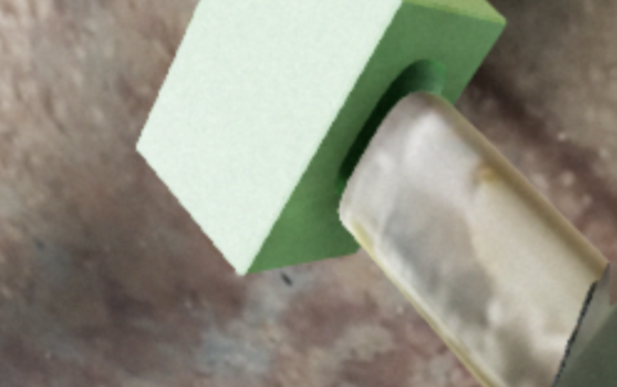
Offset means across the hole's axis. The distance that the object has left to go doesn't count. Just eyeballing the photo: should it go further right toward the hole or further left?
It should go further right.
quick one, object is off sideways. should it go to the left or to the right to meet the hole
to the right
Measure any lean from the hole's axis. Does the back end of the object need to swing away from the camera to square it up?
Yes
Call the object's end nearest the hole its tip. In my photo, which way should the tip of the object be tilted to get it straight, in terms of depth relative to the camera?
Toward the camera
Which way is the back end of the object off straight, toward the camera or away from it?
Toward the camera, by 7°.
